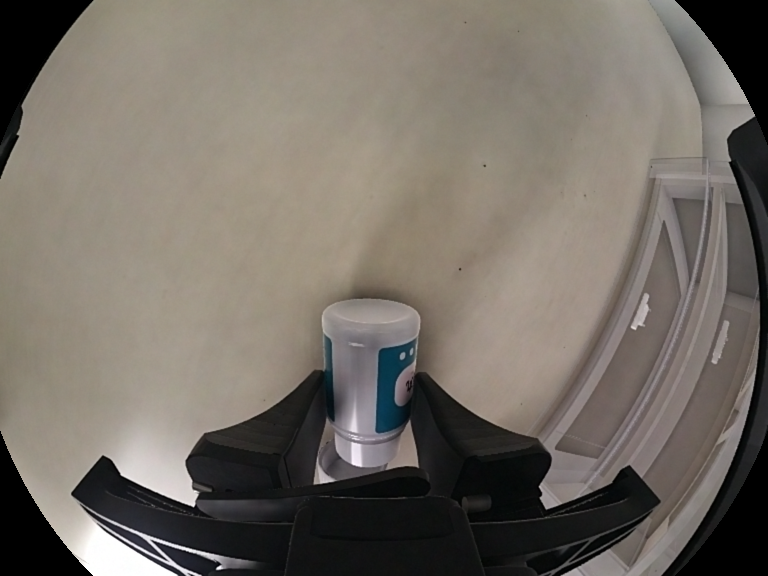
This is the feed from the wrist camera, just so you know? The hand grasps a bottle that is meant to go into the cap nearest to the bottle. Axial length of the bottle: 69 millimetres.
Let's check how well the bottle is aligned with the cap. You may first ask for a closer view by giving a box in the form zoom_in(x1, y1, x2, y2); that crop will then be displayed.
zoom_in(250, 240, 550, 540)
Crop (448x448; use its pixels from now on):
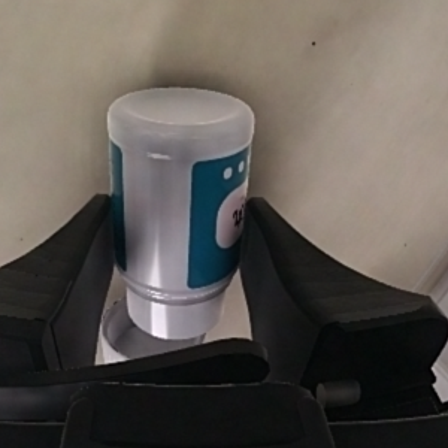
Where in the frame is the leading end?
[175, 305]
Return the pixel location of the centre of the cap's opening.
[153, 324]
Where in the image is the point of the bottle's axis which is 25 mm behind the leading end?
[177, 245]
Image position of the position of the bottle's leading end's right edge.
[223, 304]
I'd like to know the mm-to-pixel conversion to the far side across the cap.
2.0
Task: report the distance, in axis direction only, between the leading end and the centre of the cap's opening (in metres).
0.0099
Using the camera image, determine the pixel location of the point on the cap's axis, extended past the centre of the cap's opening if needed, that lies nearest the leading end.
[153, 304]
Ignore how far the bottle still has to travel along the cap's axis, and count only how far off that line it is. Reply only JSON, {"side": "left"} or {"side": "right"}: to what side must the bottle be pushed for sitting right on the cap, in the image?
{"side": "left"}
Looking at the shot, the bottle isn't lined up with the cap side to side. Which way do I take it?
Left
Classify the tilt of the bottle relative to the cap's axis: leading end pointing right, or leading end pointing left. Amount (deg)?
0.6° right
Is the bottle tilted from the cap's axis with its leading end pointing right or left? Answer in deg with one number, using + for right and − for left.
+0.6
